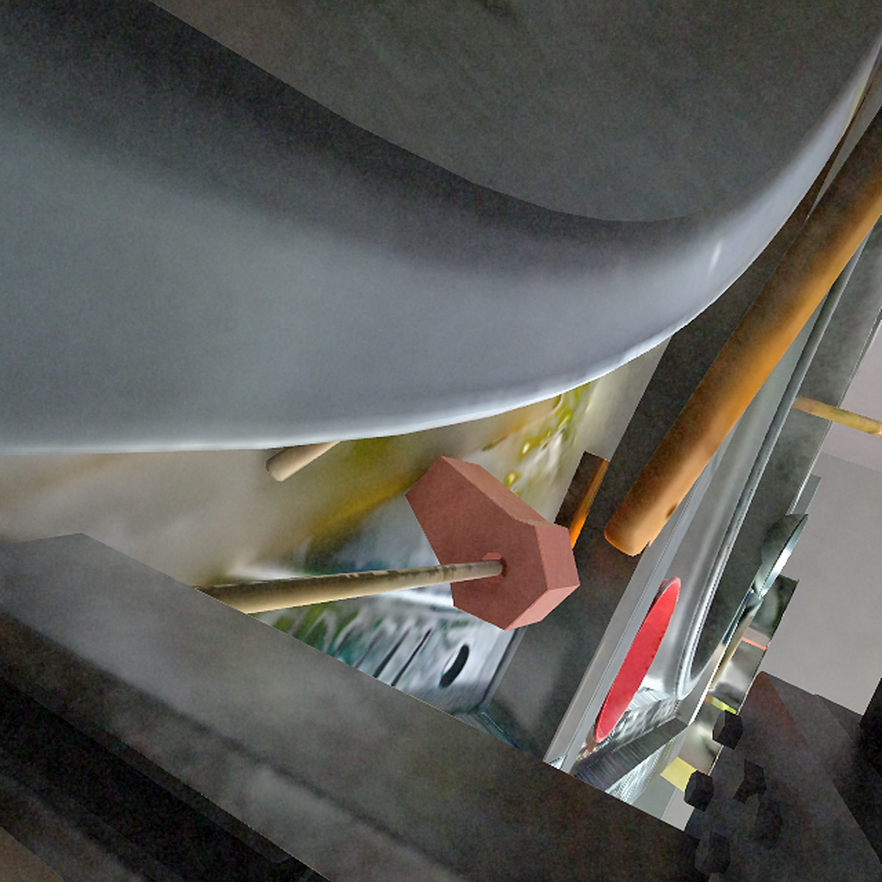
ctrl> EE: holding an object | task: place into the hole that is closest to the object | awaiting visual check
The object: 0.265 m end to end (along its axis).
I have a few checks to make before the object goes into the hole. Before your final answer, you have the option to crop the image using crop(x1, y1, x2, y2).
crop(440, 490, 580, 630)
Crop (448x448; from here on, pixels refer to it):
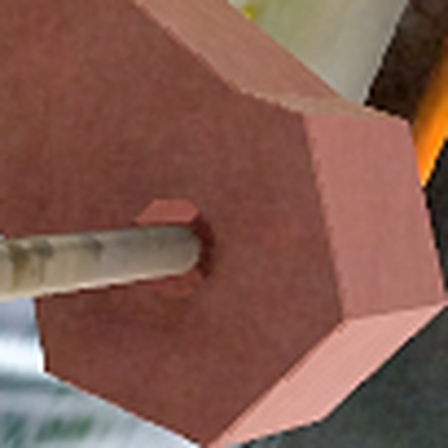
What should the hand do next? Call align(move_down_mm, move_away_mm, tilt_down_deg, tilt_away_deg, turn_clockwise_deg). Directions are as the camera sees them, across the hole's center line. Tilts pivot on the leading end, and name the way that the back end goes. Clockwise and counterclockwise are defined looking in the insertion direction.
align(-0.1, 1.6, -1, -1, 0)
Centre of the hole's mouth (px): [170, 247]
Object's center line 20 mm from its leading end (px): [85, 259]
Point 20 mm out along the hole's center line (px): [76, 255]
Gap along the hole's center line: 0.5 mm
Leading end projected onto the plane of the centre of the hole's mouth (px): [185, 247]
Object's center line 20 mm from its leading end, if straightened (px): [89, 255]
